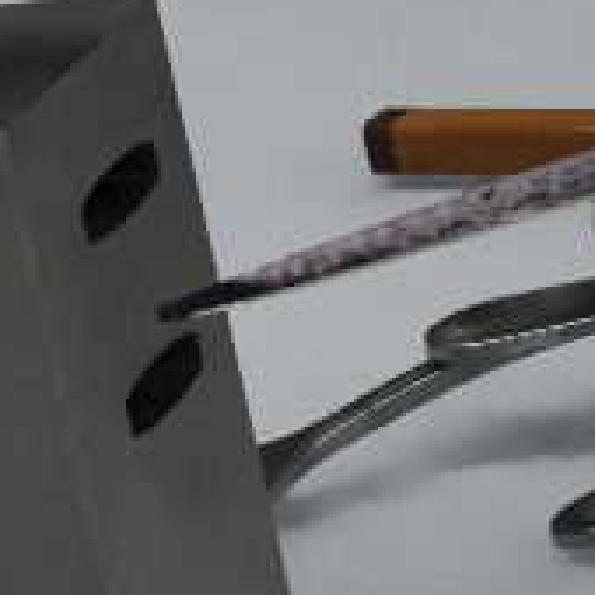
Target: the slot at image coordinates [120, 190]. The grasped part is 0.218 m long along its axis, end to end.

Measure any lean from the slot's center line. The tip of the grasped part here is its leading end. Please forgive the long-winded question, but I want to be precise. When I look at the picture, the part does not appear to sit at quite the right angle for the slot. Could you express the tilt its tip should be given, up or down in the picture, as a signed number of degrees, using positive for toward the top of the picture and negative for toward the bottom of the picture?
+12°
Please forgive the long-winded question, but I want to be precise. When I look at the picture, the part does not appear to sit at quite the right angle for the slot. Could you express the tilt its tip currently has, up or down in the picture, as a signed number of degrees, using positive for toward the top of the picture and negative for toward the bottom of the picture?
-12°
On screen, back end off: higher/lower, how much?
Higher, 12°
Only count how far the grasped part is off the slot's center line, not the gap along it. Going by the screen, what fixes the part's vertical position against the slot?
Bring it higher
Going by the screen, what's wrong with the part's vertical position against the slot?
It's low
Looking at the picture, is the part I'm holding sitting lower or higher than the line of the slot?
lower
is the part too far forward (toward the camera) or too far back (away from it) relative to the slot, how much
too far forward, 6.1 mm
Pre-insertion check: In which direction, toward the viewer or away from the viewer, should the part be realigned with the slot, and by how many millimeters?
Away from the viewer, 6.1 mm
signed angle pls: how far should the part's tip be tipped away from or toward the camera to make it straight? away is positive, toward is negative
-2°
